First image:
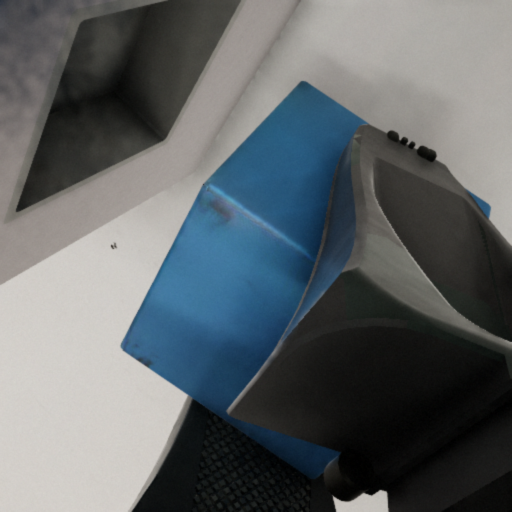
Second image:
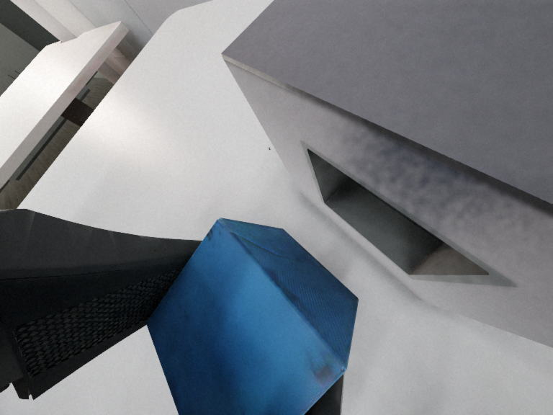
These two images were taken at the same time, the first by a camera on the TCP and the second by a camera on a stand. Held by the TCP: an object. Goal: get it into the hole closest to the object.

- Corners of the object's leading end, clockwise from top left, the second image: [217, 215], [283, 227], [359, 299], [349, 371]
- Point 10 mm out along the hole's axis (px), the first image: [166, 127]
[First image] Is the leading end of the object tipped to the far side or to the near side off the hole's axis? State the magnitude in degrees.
Near side, 4.8°
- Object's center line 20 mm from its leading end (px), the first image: [289, 263]
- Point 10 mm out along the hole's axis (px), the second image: [346, 238]
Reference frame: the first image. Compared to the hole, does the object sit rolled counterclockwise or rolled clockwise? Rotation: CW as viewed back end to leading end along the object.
Clockwise
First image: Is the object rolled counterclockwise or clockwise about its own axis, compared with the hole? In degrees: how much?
Clockwise, 1.6°
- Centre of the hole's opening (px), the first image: [134, 96]
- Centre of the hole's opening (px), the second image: [365, 220]
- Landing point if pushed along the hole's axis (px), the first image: [116, 115]
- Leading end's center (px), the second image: [299, 263]
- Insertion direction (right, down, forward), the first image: [-0.71, -0.70, 0.08]
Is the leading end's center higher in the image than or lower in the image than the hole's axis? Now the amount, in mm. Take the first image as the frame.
Lower, 5.8 mm
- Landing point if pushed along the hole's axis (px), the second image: [355, 210]
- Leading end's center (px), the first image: [211, 210]
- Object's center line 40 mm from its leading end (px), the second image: [241, 335]
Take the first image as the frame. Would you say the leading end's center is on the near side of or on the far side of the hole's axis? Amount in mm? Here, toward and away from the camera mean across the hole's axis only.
Far side, 0.4 mm
